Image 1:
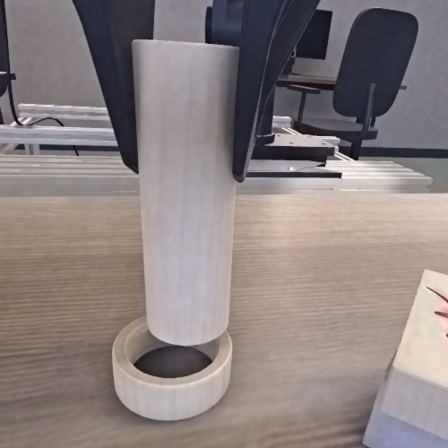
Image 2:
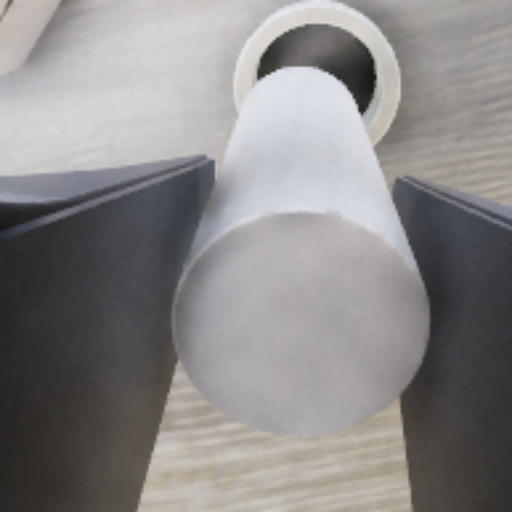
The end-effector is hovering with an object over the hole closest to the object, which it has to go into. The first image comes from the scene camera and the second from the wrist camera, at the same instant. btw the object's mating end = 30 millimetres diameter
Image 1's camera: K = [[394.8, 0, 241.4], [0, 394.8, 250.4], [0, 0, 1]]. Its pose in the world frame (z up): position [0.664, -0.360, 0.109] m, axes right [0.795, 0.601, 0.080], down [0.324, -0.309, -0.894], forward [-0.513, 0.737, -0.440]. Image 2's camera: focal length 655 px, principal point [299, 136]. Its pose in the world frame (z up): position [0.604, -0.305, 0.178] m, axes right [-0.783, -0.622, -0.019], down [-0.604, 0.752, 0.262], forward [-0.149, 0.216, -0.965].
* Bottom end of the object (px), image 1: [188, 319]
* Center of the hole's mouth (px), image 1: [173, 343]
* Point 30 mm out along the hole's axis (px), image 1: [174, 269]
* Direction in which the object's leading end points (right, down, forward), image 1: [-0.06, 0.90, 0.43]
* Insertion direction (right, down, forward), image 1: [-0.08, 0.89, 0.44]
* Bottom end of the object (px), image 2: [299, 126]
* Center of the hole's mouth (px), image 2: [316, 89]
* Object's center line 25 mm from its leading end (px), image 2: [299, 156]
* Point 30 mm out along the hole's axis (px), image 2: [317, 117]
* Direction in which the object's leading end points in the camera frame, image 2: [0.00, -0.27, 0.96]
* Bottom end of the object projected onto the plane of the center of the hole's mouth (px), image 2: [299, 122]
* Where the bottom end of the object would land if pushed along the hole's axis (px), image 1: [188, 328]

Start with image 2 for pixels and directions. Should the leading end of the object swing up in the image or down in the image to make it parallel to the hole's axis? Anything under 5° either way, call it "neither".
neither

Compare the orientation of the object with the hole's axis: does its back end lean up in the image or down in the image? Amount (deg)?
1° down

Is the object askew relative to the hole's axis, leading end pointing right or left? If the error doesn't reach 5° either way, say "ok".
ok

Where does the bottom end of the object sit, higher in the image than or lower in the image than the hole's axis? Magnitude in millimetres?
8 mm lower

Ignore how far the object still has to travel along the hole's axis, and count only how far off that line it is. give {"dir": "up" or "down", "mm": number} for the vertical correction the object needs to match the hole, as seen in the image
{"dir": "up", "mm": 8}

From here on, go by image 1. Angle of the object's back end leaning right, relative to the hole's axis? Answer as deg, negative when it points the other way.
-1

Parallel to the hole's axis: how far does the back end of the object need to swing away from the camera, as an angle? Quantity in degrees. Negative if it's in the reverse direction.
-1
